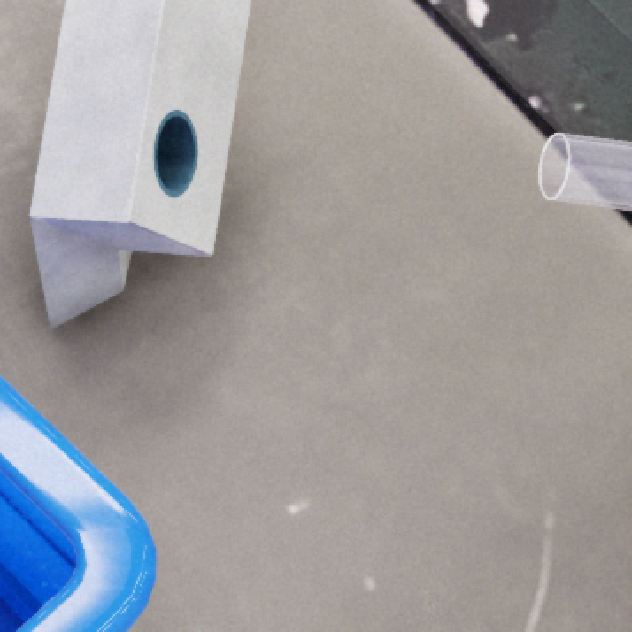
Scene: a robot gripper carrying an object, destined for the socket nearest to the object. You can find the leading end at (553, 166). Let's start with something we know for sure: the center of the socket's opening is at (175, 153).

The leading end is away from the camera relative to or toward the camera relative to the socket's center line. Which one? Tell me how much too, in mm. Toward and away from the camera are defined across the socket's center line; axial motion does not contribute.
0.4 mm toward
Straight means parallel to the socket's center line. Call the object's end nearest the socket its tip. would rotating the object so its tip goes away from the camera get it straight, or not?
no
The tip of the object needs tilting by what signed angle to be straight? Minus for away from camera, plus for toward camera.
+6°
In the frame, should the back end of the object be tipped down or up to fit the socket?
up
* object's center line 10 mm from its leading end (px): (607, 173)
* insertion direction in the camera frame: [-0.83, -0.04, 0.55]
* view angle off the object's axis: 66°
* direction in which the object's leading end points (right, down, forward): [-0.76, -0.13, 0.63]
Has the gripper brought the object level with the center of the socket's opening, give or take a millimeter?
no
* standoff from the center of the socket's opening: 78.2 mm
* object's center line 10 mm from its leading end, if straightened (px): (609, 168)
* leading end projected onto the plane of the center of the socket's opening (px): (174, 150)
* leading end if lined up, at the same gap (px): (554, 169)
